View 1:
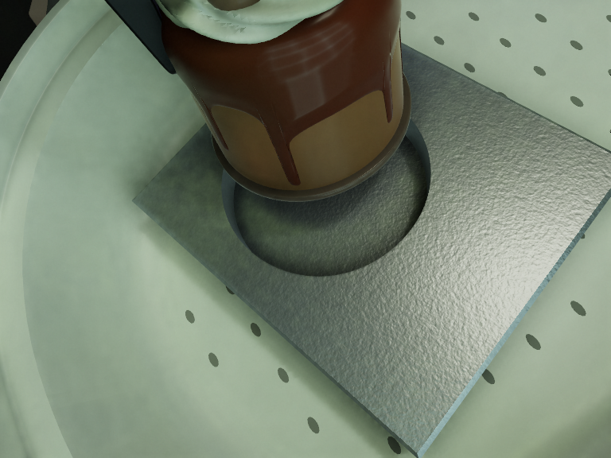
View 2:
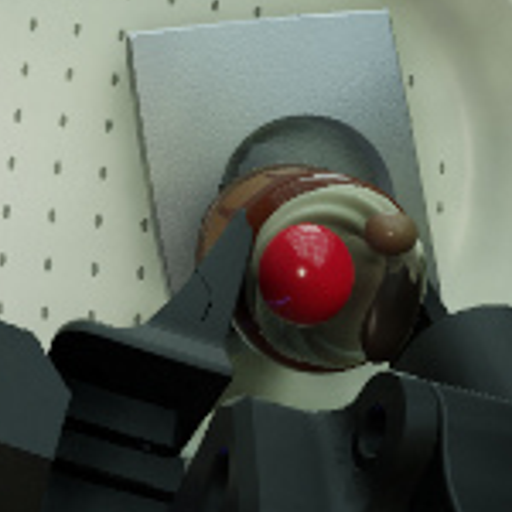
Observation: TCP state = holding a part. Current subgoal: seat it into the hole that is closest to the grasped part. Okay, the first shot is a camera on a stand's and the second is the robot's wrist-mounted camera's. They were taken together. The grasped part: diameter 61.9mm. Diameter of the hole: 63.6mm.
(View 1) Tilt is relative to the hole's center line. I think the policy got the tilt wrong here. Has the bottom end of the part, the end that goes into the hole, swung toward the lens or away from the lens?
toward
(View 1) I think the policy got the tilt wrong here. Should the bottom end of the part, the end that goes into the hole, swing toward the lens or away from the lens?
away
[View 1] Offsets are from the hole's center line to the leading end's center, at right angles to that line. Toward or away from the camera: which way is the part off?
Away from the camera
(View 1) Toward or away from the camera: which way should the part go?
Toward the camera
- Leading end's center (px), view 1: (307, 114)
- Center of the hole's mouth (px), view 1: (321, 172)
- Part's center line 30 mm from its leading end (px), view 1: (285, 36)
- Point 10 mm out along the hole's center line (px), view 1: (316, 156)
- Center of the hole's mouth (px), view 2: (310, 206)
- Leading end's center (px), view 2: (289, 256)
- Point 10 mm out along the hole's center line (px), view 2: (320, 205)
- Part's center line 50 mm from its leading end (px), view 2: (336, 278)
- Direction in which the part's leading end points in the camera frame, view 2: [-0.30, -0.02, 0.95]
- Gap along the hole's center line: 3.7 mm
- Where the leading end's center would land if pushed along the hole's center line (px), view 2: (286, 255)
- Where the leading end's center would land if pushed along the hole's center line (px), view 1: (309, 121)
